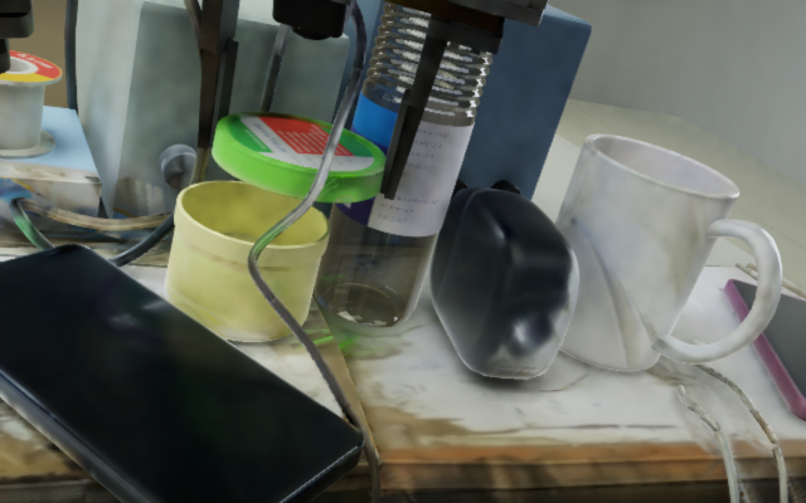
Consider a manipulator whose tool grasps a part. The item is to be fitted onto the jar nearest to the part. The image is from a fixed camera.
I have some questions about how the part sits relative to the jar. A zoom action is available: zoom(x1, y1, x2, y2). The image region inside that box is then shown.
zoom(140, 70, 530, 460)
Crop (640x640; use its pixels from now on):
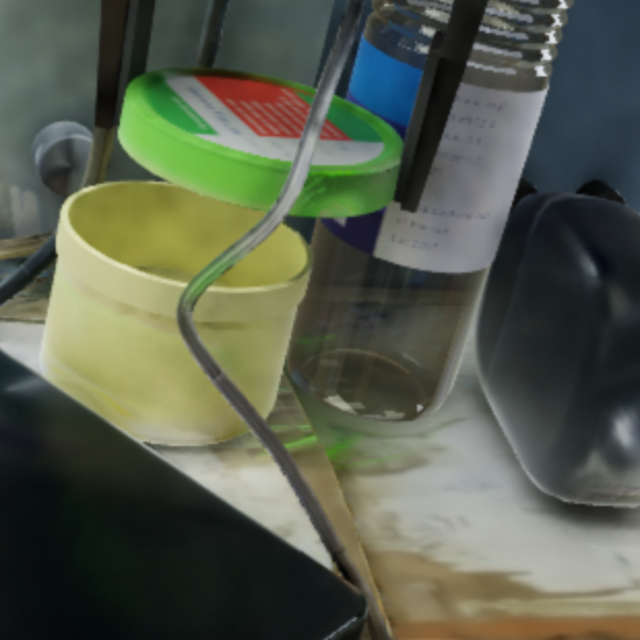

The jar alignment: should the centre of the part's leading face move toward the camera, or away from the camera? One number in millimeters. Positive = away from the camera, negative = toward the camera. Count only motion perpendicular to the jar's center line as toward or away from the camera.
-2

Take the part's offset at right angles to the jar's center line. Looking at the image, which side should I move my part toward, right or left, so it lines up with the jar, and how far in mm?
Left, 13 mm

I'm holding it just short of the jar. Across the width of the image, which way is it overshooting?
To the right.

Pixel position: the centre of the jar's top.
(190, 232)

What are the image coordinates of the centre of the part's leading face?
(260, 159)

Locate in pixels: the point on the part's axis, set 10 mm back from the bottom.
(268, 122)

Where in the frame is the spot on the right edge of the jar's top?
(313, 259)

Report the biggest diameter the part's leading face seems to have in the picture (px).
284 px

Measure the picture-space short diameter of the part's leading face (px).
94 px

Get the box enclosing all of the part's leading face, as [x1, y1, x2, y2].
[119, 107, 396, 218]

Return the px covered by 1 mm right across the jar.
3.9

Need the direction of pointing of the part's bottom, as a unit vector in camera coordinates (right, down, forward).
[-0.25, 0.88, 0.40]

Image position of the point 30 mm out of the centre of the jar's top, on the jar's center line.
(213, 123)

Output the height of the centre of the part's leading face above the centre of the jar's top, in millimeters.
23 mm

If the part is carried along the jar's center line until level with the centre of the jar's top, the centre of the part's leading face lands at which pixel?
(241, 239)
